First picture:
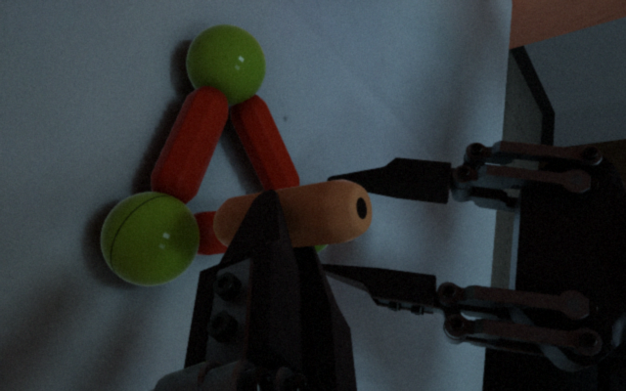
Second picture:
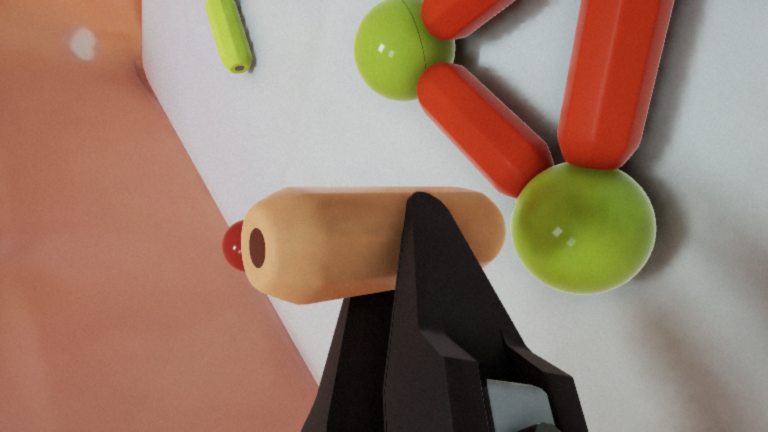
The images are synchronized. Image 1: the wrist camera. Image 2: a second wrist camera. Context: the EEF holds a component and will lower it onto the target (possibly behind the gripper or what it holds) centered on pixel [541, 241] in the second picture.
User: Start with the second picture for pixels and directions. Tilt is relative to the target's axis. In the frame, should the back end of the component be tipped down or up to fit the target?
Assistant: down

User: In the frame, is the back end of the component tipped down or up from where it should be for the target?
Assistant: up

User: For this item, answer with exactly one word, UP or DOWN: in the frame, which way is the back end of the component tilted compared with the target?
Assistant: UP

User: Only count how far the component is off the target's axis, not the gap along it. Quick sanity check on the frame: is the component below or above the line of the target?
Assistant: Above

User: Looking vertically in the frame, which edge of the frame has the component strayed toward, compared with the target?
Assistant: The top edge
